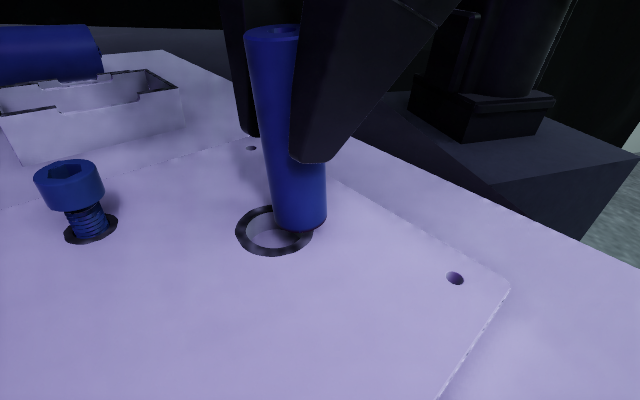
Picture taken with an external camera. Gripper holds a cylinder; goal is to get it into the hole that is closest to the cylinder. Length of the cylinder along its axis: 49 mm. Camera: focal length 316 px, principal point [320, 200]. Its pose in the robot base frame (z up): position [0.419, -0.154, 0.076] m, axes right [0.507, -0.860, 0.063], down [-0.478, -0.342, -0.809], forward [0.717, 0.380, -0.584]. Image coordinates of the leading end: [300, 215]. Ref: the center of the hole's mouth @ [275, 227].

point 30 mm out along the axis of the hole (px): [272, 129]
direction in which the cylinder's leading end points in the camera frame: [0.04, 0.79, 0.61]
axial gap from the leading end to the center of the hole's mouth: 1.6 mm
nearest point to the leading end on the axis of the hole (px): [275, 223]
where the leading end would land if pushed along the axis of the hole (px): [300, 220]
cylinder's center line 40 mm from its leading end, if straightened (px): [306, 75]

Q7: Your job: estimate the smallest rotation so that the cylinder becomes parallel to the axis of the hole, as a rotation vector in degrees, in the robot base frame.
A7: [4, 5, 0]

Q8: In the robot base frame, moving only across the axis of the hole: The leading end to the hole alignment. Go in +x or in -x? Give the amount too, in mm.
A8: -x, 7.0 mm

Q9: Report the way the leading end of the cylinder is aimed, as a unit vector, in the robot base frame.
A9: [0.08, -0.07, -0.99]

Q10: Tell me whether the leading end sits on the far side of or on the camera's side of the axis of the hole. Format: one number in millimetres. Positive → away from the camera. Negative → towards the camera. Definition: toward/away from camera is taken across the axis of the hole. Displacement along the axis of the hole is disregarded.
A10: 3.4

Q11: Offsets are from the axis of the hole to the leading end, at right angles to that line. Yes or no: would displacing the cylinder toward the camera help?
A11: Yes

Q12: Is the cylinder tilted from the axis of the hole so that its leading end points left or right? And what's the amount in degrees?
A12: right, 6°

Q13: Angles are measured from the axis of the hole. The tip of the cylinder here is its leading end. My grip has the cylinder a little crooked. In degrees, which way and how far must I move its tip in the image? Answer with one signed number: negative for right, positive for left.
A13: 6°

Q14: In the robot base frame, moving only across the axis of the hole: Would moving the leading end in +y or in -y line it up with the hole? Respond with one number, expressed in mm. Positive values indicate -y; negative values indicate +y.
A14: -4.1

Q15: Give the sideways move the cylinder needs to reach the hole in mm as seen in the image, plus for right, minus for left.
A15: -7.4 mm
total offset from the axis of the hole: 8.2 mm
